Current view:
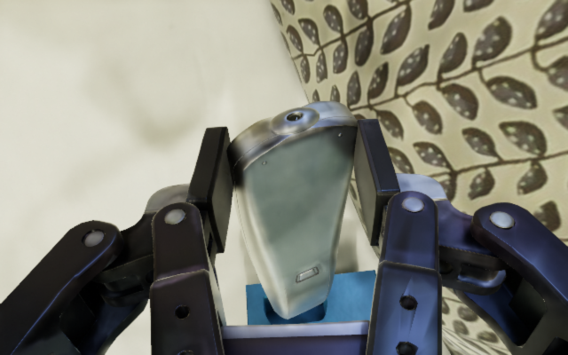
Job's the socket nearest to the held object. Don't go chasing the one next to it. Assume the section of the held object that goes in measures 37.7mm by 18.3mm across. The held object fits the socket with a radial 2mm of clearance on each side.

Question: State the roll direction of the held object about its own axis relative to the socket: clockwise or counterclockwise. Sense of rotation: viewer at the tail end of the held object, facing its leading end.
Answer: counterclockwise

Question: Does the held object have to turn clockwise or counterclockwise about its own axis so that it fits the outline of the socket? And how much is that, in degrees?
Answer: clockwise, 17°

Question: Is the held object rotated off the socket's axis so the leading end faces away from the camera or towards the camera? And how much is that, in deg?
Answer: away, 6°

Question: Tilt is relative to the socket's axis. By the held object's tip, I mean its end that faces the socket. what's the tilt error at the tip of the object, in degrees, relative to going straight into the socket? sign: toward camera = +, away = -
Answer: -6°

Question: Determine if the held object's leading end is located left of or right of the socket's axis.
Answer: right

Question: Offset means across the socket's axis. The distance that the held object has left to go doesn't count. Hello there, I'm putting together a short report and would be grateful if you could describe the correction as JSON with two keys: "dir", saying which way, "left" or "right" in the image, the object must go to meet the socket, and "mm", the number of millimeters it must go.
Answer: {"dir": "left", "mm": 3.1}
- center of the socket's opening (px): [295, 306]
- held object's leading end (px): [300, 305]
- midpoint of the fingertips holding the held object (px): [292, 143]
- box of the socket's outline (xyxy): [263, 288, 327, 325]
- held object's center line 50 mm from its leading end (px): [299, 274]
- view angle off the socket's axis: 24°
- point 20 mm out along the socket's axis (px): [295, 292]
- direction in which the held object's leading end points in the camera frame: [0.04, 0.59, 0.81]
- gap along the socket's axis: 3.0 mm
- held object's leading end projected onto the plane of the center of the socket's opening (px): [300, 307]
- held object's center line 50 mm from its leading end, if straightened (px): [299, 266]
